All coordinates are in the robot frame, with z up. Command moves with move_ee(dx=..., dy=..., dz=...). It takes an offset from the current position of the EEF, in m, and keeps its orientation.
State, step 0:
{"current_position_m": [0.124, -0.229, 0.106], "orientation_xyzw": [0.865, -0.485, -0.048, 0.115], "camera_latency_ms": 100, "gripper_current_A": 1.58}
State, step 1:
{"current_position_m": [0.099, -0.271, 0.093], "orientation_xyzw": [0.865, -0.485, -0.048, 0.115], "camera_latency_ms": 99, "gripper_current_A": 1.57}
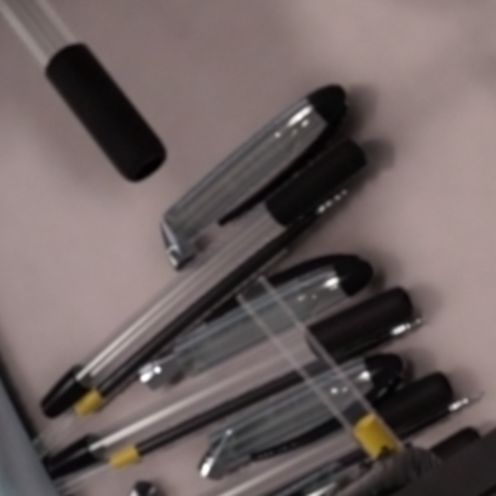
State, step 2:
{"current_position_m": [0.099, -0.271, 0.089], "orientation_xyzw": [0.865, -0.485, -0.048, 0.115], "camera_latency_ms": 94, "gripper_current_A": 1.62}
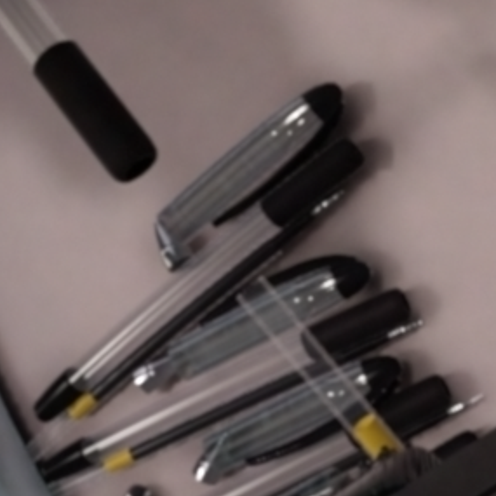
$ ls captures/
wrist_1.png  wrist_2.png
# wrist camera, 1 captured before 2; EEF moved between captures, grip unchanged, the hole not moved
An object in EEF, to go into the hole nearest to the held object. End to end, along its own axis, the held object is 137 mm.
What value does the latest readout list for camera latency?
94 ms
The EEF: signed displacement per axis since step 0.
[-0.025, -0.042, -0.017]
